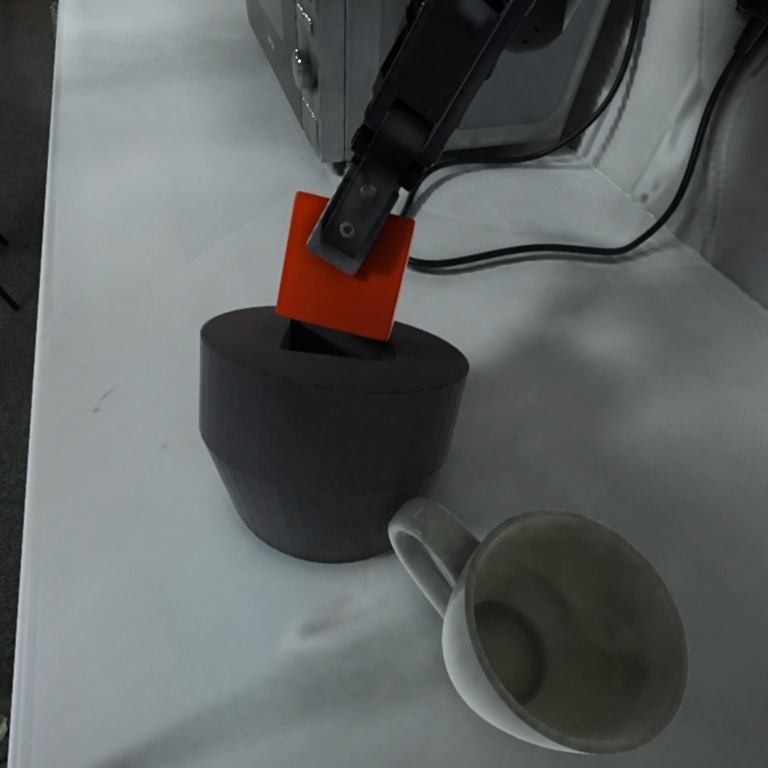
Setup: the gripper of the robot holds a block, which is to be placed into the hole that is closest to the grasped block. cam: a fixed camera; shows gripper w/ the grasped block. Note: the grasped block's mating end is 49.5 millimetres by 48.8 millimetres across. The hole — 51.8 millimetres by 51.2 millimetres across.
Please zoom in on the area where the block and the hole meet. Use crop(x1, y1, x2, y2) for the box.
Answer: crop(270, 160, 510, 400)
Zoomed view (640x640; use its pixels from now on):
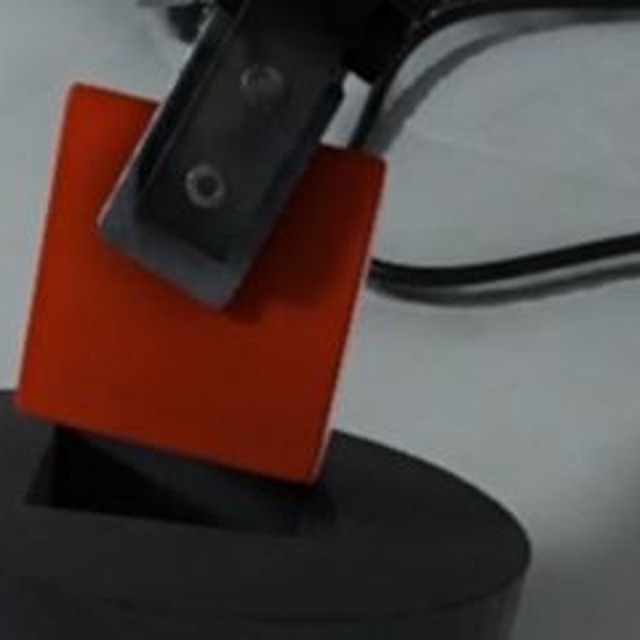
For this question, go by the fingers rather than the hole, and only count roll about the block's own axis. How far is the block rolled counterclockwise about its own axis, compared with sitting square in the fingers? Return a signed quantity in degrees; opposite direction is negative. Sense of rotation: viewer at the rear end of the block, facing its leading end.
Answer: -11
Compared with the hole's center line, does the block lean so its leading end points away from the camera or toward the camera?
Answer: toward
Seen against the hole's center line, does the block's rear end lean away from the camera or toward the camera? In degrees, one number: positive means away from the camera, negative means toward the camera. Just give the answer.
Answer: +7
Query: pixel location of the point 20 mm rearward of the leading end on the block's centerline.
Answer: (210, 320)
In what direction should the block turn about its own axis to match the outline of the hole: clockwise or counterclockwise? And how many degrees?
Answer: counterclockwise, 10°
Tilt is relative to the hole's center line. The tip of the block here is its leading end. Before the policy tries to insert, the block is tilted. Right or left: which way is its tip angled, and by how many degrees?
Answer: Left, 5 degrees
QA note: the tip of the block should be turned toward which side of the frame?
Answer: Right
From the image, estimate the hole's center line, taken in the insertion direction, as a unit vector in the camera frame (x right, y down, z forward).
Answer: [-0.16, 0.92, 0.36]
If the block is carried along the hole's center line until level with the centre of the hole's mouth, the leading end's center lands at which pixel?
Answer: (180, 473)
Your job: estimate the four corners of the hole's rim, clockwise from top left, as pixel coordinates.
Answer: (56, 421), (315, 456), (346, 544), (23, 504)
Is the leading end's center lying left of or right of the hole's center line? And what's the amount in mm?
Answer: left, 1.3 mm
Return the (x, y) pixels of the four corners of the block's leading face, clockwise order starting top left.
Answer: (11, 412), (84, 389), (325, 449), (312, 487)
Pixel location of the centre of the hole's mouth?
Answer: (187, 477)
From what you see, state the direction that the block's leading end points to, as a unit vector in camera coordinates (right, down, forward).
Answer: [-0.23, 0.94, 0.24]
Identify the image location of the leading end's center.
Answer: (186, 433)
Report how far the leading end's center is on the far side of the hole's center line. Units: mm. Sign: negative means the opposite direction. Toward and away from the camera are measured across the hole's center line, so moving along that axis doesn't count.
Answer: +1.9
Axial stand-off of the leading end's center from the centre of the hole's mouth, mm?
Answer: 7.4 mm
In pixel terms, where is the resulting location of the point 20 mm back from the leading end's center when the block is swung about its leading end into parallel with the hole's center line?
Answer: (200, 319)
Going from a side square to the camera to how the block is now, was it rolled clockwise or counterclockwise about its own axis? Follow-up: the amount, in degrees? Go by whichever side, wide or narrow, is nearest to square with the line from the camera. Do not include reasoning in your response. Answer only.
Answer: clockwise, 7°
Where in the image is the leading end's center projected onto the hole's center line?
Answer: (193, 436)
